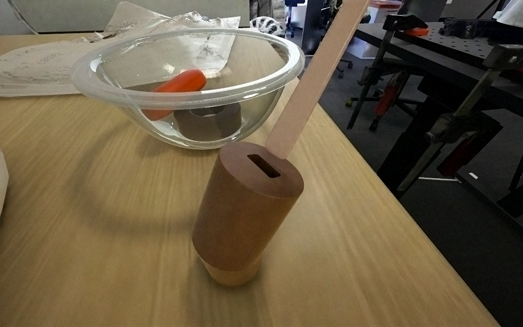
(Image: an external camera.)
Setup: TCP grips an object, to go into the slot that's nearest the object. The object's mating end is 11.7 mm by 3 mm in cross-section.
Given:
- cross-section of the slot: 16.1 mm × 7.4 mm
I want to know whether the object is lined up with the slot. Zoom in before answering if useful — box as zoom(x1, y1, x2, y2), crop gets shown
zoom(190, 40, 350, 200)
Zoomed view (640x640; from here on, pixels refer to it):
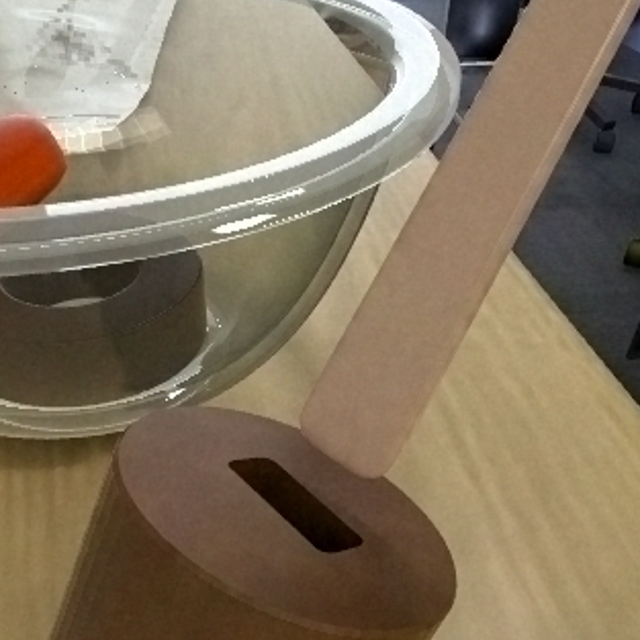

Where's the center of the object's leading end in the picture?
[336, 458]

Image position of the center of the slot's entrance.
[294, 502]

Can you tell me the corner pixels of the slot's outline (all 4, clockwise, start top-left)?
[222, 461], [269, 456], [368, 543], [324, 555]

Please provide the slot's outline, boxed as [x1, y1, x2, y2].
[222, 456, 368, 555]

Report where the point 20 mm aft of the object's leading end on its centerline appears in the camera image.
[429, 287]

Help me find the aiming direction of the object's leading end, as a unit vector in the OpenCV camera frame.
[-0.42, 0.81, 0.41]

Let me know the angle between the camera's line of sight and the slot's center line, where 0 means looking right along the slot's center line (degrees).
63

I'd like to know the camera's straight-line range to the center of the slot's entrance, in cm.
8.2 cm

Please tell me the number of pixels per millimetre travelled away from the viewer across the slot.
4.4

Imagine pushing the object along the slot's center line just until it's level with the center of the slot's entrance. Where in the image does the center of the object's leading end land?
[318, 494]

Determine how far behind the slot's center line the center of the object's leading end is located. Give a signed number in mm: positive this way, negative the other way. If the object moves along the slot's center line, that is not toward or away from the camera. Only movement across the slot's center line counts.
4.1

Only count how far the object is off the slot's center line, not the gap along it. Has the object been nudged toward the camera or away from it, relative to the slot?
Away from it

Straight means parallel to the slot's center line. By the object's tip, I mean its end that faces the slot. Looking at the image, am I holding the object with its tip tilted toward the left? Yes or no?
Yes

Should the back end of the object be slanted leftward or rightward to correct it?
It should be slanted leftward.

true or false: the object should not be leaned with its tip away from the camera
false

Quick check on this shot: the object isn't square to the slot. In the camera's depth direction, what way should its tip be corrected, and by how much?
Away from the camera, 3°

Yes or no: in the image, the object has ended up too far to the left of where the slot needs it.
No

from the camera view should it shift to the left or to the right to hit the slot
to the left

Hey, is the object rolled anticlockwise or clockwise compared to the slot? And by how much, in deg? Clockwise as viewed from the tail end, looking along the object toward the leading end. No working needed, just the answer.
14 degrees anticlockwise

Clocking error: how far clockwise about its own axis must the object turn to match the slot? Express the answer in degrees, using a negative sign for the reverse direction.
14

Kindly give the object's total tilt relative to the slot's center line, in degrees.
3
